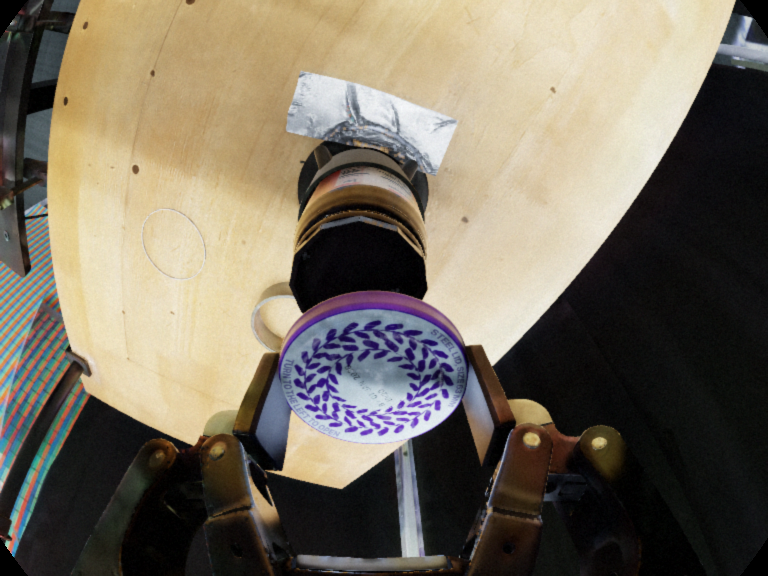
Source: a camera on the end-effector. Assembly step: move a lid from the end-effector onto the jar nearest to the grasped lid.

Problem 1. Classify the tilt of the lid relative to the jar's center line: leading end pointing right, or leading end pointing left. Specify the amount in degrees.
right, 0.3 degrees

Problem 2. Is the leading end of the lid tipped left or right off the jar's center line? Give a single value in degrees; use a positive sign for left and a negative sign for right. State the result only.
-0.3

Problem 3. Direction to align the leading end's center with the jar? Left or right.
left

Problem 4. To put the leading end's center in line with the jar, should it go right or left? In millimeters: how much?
left, 6.8 mm

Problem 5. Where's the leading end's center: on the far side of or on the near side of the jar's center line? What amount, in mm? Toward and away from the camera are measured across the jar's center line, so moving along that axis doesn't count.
far side, 9.9 mm

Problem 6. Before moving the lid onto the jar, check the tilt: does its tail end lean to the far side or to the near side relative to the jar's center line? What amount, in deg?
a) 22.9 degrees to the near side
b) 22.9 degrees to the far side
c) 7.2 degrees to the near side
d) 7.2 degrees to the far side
c

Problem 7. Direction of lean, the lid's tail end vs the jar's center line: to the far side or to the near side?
near side

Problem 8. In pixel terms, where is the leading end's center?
x=373, y=373

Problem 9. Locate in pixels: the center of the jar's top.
x=358, y=287

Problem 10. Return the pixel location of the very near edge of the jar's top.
x=359, y=221

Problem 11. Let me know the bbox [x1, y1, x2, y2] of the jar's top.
[290, 222, 426, 337]

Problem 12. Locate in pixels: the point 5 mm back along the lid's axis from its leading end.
x=373, y=383

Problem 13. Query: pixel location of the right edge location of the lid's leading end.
x=465, y=373

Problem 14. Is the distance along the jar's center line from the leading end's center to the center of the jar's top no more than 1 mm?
no

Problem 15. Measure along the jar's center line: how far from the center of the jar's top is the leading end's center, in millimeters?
39.6 mm

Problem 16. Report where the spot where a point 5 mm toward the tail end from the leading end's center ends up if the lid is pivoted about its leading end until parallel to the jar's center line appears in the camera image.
x=373, y=385

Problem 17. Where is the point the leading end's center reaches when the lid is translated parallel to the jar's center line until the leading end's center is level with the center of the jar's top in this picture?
x=373, y=305
